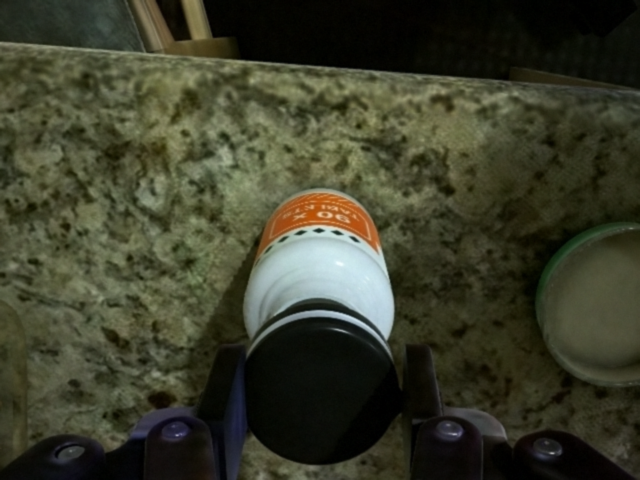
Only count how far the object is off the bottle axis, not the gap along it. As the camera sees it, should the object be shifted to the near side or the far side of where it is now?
the far side
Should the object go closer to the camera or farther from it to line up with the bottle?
Farther
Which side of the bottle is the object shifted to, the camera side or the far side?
The camera side, 2.4 mm.
